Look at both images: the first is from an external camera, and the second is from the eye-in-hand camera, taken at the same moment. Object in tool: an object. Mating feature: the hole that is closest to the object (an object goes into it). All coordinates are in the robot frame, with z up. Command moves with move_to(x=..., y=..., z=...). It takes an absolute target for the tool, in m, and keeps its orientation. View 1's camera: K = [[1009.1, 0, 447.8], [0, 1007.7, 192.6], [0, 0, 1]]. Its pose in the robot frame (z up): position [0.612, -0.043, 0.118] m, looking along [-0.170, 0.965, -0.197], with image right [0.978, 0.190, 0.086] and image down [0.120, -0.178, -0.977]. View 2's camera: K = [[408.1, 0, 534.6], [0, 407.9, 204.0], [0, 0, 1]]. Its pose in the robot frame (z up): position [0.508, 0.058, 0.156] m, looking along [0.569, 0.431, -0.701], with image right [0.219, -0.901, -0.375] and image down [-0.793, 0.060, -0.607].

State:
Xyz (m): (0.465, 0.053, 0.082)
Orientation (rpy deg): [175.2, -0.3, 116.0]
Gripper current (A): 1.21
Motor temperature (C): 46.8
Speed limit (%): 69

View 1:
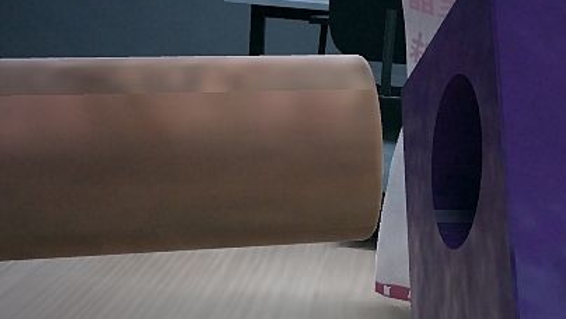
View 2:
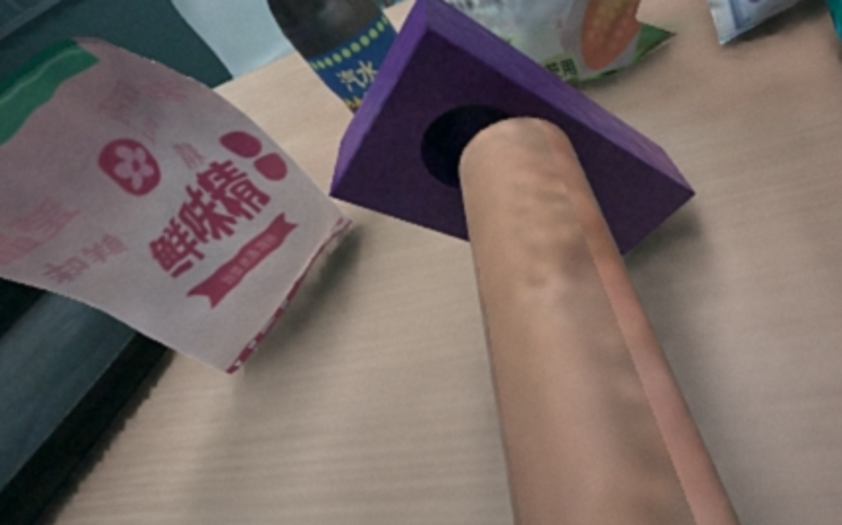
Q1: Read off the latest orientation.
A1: [175.2, -0.3, 116.0]
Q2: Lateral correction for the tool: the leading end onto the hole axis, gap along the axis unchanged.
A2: move_to(x=0.460, y=0.063, z=0.078)
